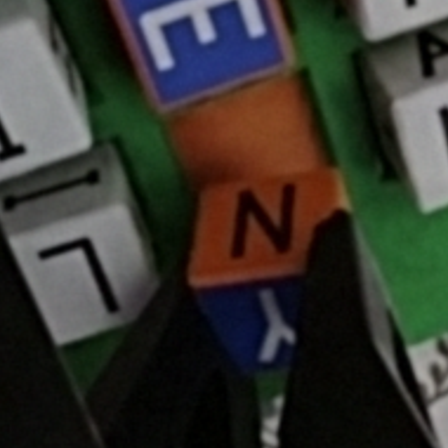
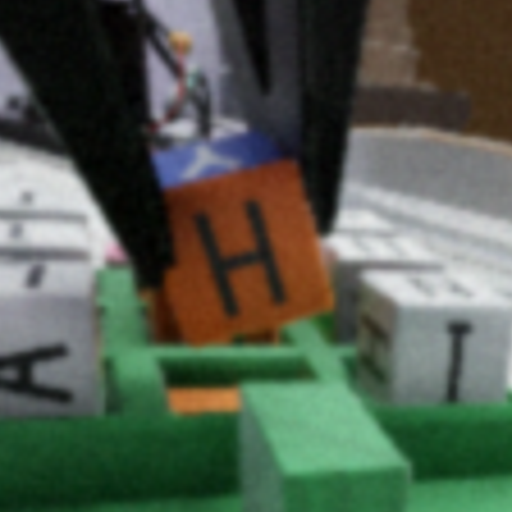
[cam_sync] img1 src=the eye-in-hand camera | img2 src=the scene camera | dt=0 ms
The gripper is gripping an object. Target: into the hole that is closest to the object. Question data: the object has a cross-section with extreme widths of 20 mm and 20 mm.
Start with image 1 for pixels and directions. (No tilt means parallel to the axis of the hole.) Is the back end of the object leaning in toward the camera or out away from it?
away
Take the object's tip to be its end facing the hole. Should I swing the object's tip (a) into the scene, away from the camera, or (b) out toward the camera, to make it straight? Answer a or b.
a
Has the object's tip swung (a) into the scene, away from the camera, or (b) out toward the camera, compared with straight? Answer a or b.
b
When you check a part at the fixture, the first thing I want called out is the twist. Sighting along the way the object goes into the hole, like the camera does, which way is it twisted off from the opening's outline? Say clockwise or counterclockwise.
clockwise
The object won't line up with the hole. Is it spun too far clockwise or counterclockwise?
It's spun 2° too far clockwise.
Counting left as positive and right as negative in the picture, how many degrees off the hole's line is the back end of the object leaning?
18°
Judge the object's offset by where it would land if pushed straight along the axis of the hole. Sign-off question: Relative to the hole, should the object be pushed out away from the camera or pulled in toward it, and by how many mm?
In toward the camera, 4.5 mm
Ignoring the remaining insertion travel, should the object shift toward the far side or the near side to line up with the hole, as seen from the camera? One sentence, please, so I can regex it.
It should shift toward the near side.
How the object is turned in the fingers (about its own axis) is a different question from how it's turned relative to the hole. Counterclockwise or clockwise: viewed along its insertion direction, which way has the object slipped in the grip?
It has slipped clockwise in the grip.
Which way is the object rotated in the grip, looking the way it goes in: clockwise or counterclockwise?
clockwise
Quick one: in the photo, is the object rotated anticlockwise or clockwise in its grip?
It's rotated clockwise in its grip.
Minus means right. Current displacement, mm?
-0.7 mm
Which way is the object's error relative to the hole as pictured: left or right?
Right
